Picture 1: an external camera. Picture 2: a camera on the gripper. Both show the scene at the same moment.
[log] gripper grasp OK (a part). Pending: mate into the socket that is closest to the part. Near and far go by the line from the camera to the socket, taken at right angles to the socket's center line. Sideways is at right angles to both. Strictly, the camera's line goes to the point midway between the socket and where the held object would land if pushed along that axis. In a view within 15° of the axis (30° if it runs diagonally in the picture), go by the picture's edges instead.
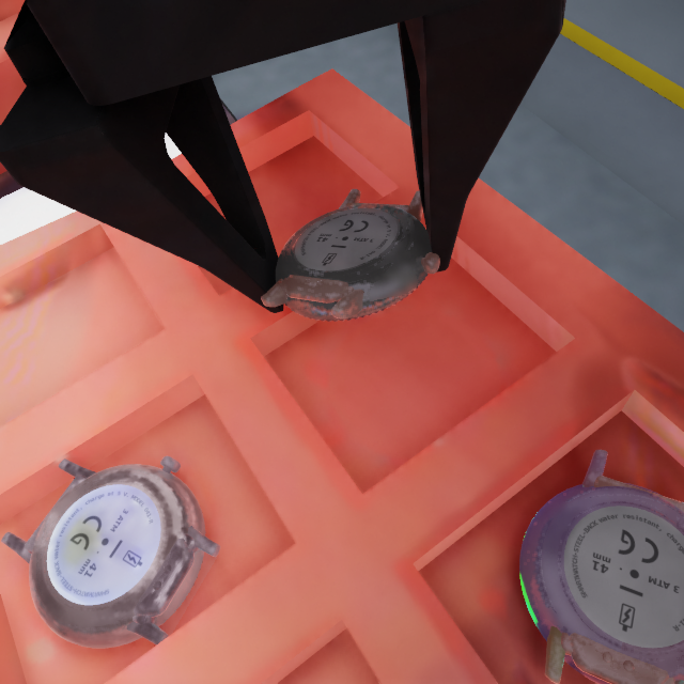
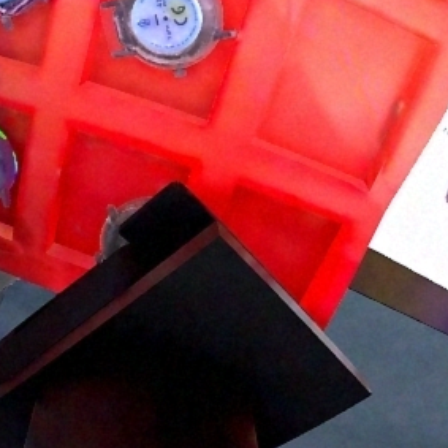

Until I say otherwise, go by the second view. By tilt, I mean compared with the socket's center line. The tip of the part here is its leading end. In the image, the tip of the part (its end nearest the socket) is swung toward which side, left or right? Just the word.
left
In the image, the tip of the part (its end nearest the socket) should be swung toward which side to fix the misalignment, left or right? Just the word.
right
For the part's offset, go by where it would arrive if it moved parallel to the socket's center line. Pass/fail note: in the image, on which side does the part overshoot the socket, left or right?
Right
